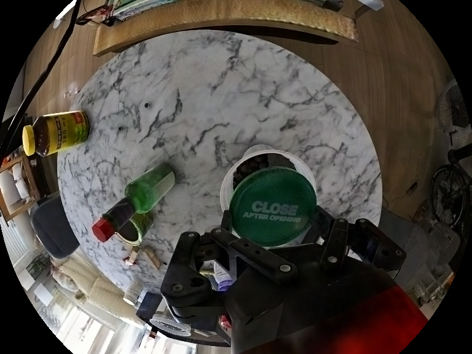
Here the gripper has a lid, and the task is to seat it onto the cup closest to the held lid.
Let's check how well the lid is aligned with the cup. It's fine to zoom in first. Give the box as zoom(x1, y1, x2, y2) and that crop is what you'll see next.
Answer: zoom(210, 100, 390, 280)
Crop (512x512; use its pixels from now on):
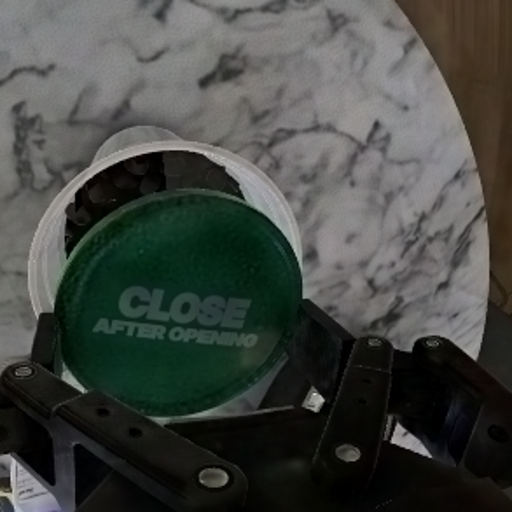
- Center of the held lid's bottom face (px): [180, 310]
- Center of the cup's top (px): [169, 284]
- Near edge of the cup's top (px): [132, 147]
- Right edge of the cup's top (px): [303, 246]
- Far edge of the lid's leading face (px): [201, 400]
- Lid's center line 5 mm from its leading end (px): [183, 318]
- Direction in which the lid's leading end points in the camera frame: [0.01, -0.32, 0.95]
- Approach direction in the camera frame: [0.06, -0.36, 0.93]
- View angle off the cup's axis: 30°
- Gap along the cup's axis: 3.4 mm
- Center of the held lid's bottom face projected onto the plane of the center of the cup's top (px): [178, 305]
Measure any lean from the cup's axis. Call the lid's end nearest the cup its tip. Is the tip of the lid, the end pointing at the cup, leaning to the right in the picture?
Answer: No
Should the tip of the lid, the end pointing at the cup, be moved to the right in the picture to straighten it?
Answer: Yes
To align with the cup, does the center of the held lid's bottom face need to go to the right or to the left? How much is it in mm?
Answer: 1.3 mm left
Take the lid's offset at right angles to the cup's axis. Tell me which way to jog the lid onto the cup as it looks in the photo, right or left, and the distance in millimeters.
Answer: Left, 1.3 millimeters
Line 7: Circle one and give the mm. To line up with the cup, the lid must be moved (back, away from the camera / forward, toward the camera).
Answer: Forward, toward the camera, 9.3 mm
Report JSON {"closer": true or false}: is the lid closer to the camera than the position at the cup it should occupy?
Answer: {"closer": false}
